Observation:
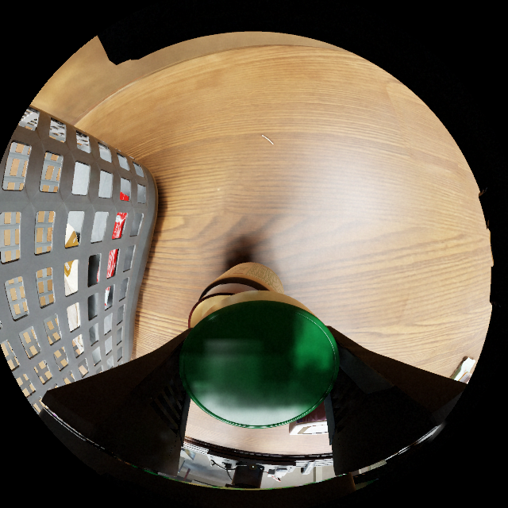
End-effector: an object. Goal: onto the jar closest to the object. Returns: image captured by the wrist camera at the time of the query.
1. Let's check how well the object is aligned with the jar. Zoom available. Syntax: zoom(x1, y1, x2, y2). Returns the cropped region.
zoom(110, 150, 420, 460)
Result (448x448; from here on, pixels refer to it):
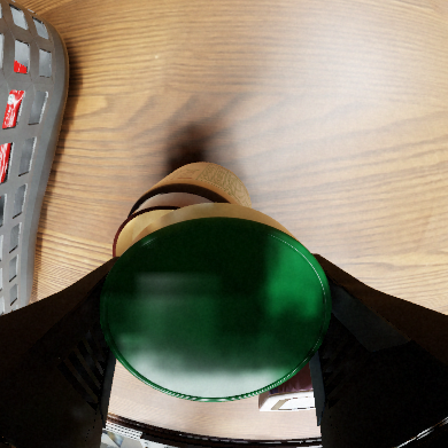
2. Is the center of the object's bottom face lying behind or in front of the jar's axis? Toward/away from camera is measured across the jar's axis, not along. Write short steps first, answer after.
Leading end at (214, 297), jar at (173, 268)
Gap along the axis ≈ 22.7 mm
Pushed straight on, it lands at (222, 263)
Its miss has a component of 20.4 px toward the viewer
Scale that way ≈ 1.9 px/mm
Offset = 20.4 / 1.9 = 10.7 mm
Answer: In front
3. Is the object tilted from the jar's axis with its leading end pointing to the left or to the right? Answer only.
Left
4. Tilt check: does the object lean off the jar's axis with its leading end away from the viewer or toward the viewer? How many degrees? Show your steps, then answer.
Leading end at (214, 297)
20 mm back along its center line: (216, 331)
If it were straight, that would be at (205, 339)
The difference has a component of 10.2 px toward the viewer
At about 2.32 px/mm, that's 10.2 / 2.32 = 4.4 mm
Its tail end leans asin(4.4 / 20) = 13° that way, so its leading end points away from the viewer
Answer: Away, 13 degrees
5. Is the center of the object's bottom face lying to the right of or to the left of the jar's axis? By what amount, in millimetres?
Right, 18.5 mm
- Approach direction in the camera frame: [0.16, -0.14, 0.98]
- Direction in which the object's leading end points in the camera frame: [-0.01, 0.04, 1.00]
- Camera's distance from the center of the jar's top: 12.0 cm
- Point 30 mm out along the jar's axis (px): (150, 313)
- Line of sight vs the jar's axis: 37 degrees
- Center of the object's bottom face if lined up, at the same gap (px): (157, 300)
